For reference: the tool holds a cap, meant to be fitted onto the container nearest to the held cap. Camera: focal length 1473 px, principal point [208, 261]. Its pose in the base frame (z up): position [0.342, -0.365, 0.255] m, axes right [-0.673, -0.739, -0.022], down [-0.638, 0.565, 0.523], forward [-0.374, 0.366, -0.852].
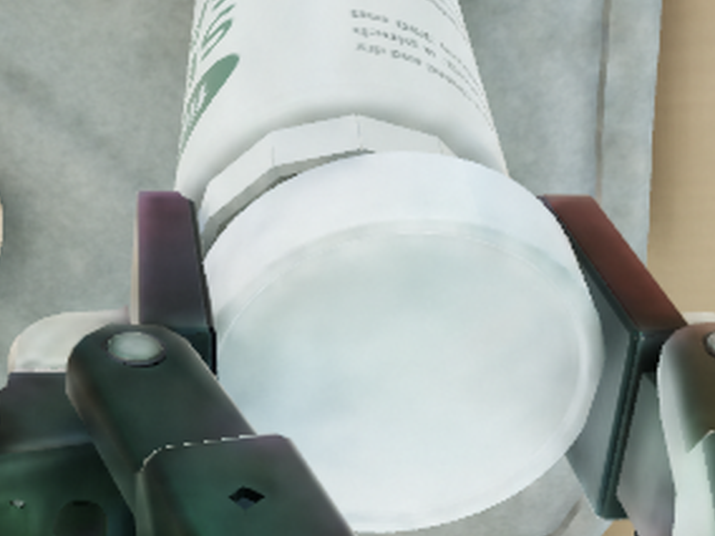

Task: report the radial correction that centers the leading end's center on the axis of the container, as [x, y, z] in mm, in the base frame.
[2.0, 3.0, 0.0]
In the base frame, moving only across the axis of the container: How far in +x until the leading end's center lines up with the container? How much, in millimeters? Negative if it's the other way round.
2.0
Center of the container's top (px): [347, 295]
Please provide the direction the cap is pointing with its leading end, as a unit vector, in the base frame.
[0.10, 0.00, -0.99]
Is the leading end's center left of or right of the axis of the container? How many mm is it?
Right, 3.6 mm
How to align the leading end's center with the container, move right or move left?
Left
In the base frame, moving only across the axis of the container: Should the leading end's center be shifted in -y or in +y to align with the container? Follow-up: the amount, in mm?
+y, 3.0 mm
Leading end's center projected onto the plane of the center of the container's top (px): [379, 291]
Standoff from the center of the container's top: 4.9 mm
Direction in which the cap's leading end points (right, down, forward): [-0.05, -0.58, 0.81]
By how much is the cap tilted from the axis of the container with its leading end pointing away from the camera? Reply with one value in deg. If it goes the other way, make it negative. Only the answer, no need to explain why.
-5
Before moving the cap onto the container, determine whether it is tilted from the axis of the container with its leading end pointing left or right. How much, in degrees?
Left, 3°
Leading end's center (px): [383, 316]
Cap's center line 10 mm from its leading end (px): [397, 376]
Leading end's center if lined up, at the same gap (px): [349, 320]
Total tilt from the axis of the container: 6°
